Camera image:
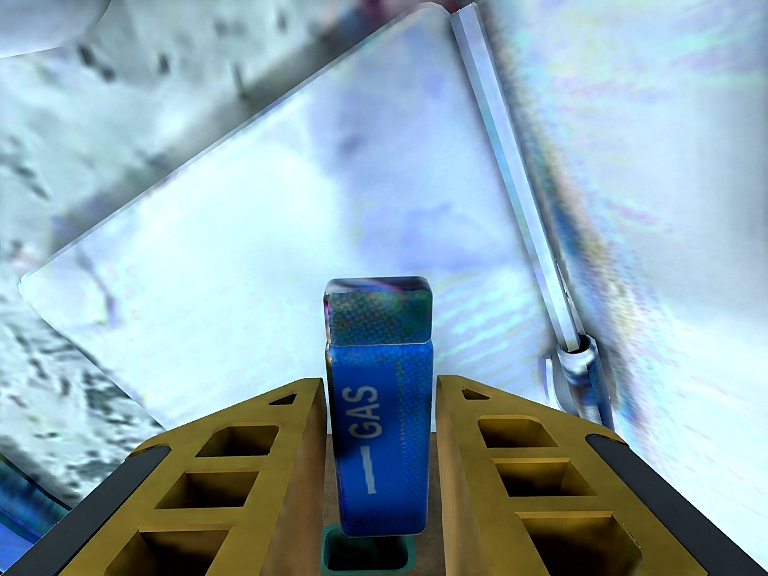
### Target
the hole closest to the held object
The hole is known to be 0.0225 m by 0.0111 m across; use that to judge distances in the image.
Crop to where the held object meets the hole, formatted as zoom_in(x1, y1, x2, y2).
zoom_in(70, 106, 540, 576)
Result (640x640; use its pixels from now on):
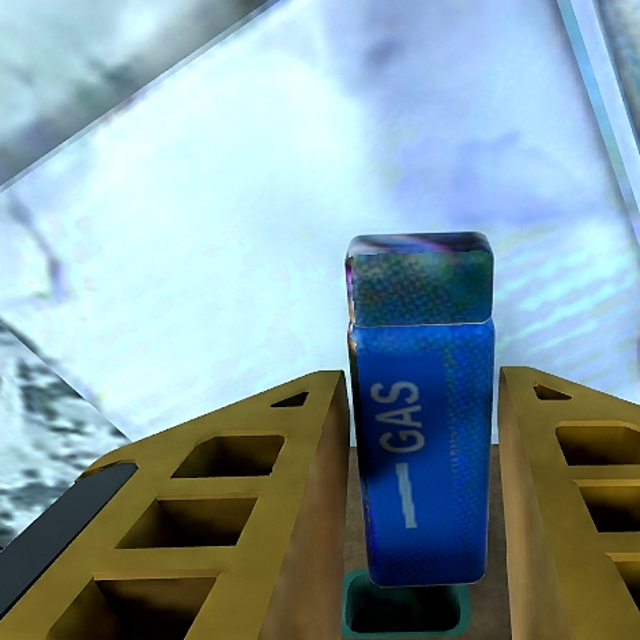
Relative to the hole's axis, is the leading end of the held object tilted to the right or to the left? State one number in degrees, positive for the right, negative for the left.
1
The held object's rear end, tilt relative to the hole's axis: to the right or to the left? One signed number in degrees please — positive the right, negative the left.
-1
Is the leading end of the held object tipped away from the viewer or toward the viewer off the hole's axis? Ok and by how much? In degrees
toward, 6°
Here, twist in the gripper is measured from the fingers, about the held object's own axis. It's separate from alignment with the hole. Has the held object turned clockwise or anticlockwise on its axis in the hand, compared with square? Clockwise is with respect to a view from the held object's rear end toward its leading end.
anticlockwise
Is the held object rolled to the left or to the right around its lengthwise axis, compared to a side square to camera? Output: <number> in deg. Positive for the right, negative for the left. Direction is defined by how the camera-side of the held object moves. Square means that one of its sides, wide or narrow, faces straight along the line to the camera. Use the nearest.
1
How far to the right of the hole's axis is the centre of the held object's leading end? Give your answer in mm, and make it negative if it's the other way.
4.7
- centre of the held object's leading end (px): (426, 567)
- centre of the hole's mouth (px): (403, 601)
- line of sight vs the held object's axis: 36°
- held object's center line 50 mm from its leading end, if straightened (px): (427, 364)
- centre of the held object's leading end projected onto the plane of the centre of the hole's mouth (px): (426, 601)
